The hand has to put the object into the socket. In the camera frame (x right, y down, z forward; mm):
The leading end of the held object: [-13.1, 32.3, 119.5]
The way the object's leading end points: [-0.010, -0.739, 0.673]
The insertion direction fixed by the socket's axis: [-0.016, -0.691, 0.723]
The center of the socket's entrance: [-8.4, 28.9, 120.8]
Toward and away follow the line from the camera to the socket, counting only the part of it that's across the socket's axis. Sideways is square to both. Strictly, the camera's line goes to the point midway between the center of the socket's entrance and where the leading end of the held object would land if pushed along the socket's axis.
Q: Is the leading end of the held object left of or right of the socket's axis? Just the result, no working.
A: Left
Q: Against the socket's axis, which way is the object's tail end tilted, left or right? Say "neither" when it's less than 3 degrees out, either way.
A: neither
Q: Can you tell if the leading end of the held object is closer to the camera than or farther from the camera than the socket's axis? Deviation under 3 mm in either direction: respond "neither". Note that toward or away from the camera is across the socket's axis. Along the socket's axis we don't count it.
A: neither
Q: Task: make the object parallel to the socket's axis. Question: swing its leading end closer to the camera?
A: No
